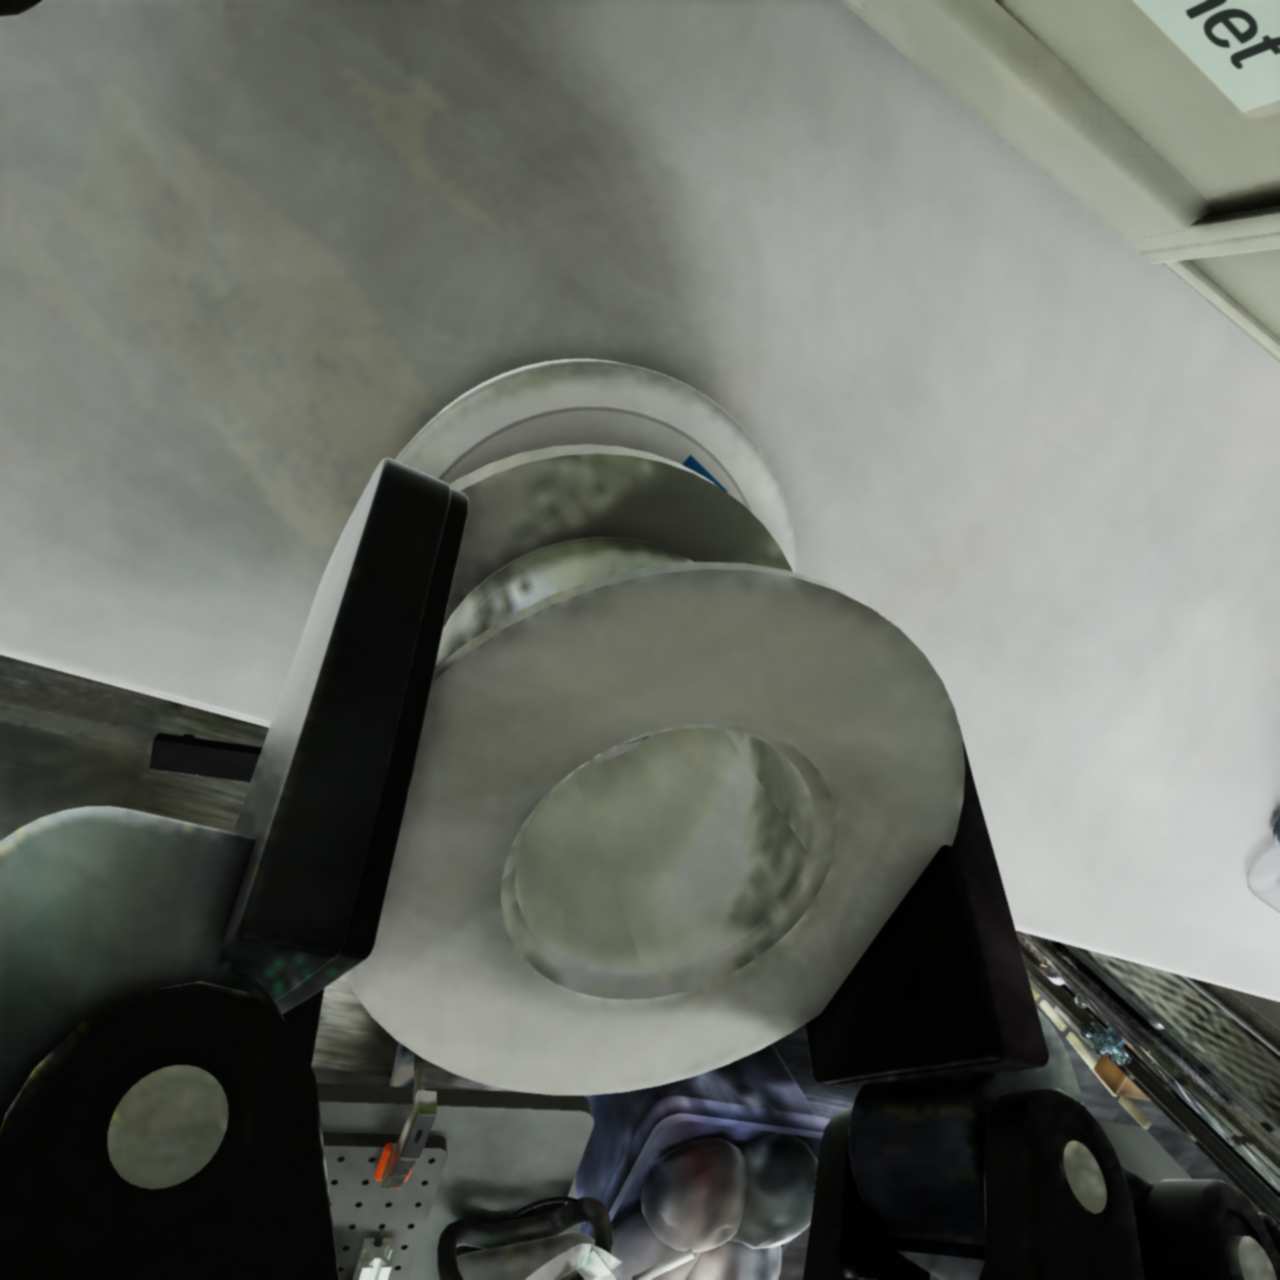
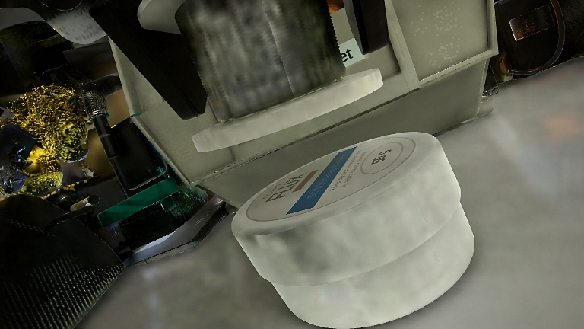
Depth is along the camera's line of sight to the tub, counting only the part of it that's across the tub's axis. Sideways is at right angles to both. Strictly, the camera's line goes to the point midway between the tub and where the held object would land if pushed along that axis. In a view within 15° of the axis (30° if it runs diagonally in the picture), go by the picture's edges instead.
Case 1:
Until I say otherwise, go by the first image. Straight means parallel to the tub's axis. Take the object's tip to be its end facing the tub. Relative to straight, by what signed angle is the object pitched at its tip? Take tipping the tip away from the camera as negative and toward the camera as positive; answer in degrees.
+7°

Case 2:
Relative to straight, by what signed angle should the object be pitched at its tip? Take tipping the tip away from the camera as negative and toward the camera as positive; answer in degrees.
-7°

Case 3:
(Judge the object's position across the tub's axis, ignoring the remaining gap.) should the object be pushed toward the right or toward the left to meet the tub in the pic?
toward the right

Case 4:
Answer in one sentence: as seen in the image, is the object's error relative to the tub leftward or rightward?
Its error is leftward.

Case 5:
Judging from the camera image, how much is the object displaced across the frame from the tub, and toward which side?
4.7 mm toward the left
